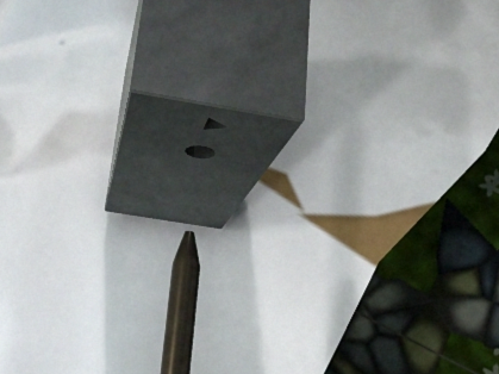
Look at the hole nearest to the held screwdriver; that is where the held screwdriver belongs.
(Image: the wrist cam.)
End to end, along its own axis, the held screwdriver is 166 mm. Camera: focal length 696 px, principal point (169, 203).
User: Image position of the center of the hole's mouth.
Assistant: (200, 152)

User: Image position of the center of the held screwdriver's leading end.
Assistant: (189, 232)

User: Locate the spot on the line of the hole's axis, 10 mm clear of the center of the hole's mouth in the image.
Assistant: (195, 195)

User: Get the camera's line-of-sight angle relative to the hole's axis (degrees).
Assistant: 65

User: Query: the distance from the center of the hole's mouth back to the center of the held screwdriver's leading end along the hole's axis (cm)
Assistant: 1.89

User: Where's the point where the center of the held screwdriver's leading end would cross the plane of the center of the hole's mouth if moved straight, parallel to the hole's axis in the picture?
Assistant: (198, 147)

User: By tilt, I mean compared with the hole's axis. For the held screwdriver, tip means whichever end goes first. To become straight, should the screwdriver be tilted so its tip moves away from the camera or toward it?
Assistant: It should be tilted so its tip moves away from the camera.

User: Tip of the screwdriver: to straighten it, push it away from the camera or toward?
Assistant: Away

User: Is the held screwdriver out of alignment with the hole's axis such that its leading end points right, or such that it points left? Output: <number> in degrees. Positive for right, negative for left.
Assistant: 0

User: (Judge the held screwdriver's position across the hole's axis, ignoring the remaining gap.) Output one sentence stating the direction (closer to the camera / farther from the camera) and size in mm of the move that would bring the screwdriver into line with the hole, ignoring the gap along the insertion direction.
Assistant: Move it 2.2 mm farther from the camera.

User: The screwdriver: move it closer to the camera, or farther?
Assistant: Farther
